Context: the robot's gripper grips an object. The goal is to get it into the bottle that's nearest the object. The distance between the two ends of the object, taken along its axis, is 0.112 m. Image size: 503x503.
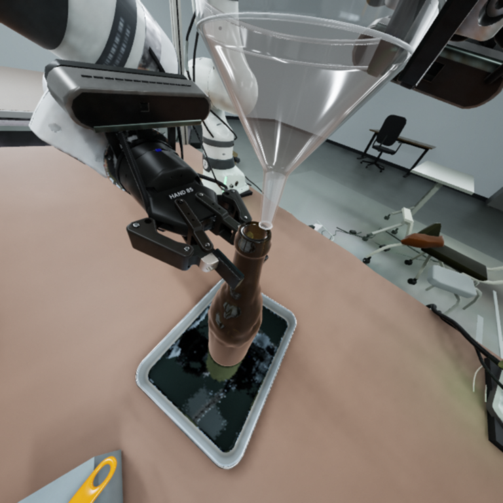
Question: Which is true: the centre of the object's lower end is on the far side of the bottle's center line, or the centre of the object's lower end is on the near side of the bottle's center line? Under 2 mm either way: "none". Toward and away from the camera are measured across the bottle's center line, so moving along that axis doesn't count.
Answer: far side

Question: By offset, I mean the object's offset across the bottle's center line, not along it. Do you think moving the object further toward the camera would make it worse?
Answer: No

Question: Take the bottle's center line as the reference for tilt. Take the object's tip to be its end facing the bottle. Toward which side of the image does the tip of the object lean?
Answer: Right

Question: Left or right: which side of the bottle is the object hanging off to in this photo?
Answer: right

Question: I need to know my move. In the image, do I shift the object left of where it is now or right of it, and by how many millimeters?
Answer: Left of it, 7.1 mm
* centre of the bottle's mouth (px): (255,231)
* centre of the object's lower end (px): (265,225)
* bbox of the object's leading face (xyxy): [258, 221, 272, 230]
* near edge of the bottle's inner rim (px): (253,238)
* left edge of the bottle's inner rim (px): (243,228)
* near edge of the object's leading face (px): (264,229)
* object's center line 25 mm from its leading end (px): (270,199)
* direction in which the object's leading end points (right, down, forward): [-0.11, 0.72, 0.68]
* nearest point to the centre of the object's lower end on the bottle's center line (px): (255,228)
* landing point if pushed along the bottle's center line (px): (264,228)
